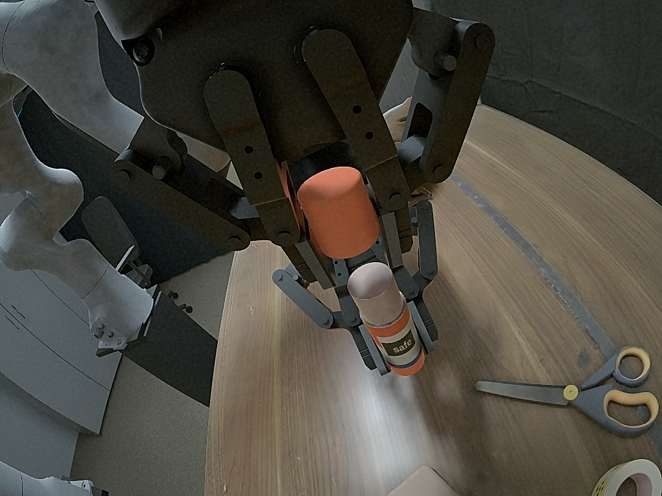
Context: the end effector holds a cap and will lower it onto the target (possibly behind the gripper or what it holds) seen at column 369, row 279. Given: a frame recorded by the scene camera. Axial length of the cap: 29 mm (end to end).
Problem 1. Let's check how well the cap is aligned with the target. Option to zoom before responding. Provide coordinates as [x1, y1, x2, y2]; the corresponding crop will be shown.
[280, 140, 460, 320]
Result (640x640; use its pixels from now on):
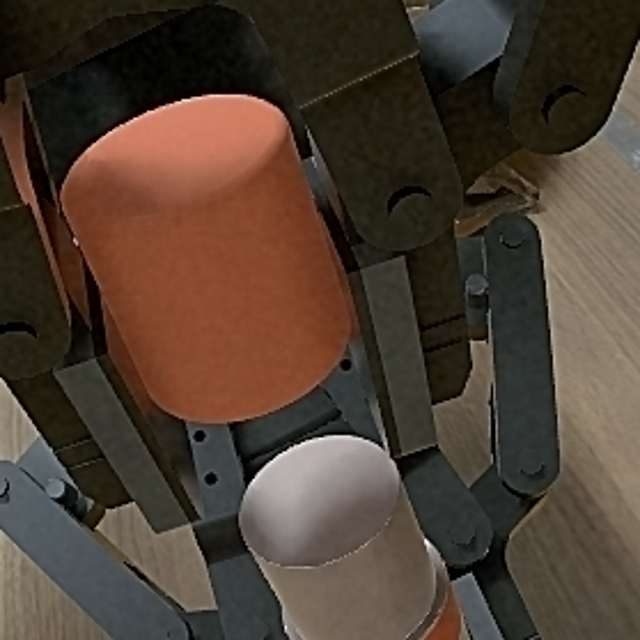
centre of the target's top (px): (317, 498)
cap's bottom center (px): (245, 345)
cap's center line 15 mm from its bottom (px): (208, 249)
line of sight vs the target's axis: 44 degrees
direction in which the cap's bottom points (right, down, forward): [0.32, 0.72, 0.62]
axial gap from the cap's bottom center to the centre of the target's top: 28 mm
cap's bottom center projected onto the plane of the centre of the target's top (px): (313, 487)
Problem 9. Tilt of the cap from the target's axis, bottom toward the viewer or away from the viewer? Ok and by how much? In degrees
1 degree away
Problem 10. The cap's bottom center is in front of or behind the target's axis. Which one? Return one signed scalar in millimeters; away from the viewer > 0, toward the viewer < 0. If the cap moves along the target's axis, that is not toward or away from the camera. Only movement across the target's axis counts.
2
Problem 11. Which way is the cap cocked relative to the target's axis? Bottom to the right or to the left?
left
